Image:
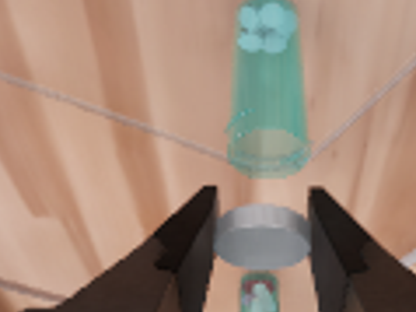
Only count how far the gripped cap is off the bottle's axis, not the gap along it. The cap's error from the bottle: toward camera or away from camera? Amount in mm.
Away from camera, 11.4 mm.
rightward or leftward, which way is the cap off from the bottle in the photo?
leftward
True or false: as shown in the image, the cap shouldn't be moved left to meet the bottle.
True
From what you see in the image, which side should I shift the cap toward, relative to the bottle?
The right
